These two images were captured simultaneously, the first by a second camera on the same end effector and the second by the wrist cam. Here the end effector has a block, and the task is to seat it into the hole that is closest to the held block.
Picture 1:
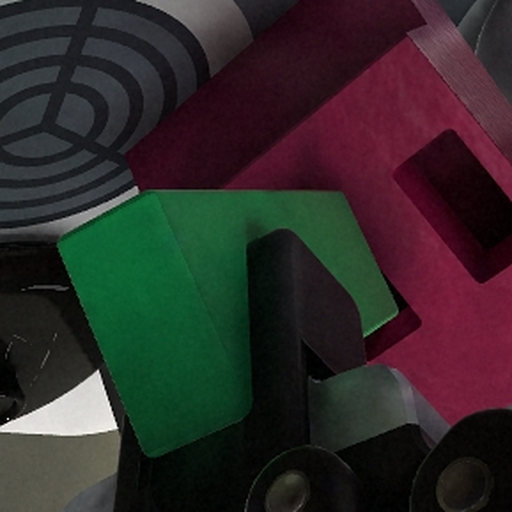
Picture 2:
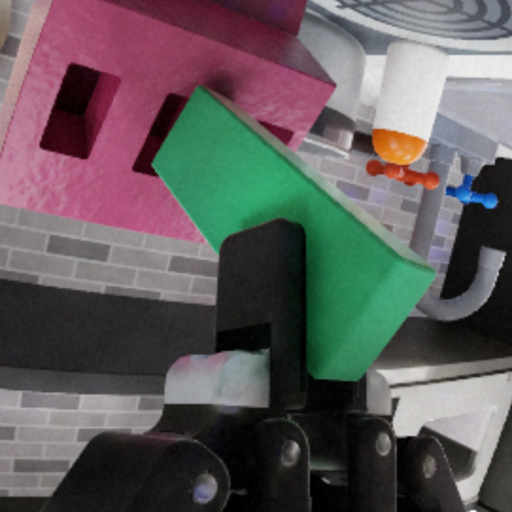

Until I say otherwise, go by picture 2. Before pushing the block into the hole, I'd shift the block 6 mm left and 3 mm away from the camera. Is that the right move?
No. Swing the block's back end 12° left and 5° away from the camera, pivoting on its leading end. Twist it 11° counterclockwise, as seen from its back end. Then make that move, and push it straight in.
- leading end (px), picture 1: x=341, y=264
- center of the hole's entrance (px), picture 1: x=351, y=290
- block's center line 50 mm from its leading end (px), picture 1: x=261, y=289
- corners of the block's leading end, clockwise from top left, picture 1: x=282, y=218, x=342, y=188, x=402, y=313, x=339, y=341
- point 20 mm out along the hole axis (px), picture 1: x=331, y=323
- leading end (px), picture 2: x=191, y=132
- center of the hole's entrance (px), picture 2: x=172, y=139
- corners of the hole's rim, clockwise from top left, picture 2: x=168, y=91, x=215, y=106, x=176, y=181, x=130, y=170
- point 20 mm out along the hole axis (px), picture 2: x=185, y=179
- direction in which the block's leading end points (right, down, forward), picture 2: [-0.52, -0.43, 0.73]
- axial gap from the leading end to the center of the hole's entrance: 4 mm
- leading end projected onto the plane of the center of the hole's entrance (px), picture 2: x=189, y=125
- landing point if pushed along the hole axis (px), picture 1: x=344, y=259
